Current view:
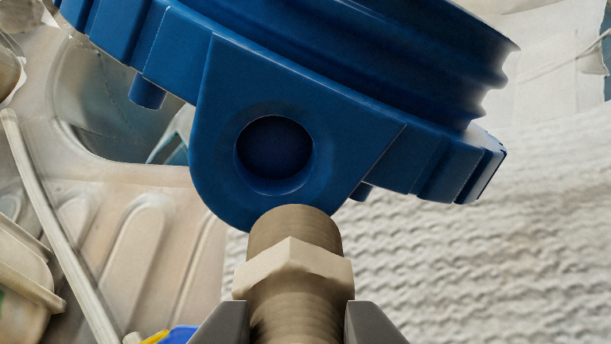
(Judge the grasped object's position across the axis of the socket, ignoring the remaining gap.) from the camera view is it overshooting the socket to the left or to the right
to the right
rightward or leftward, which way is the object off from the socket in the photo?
rightward
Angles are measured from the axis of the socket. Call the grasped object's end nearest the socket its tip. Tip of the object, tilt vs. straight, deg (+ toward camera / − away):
8°
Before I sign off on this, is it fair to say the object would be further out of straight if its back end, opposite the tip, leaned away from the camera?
Yes
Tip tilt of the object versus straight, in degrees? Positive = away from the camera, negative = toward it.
-8°
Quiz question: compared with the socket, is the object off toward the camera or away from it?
Away from it
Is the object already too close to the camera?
No
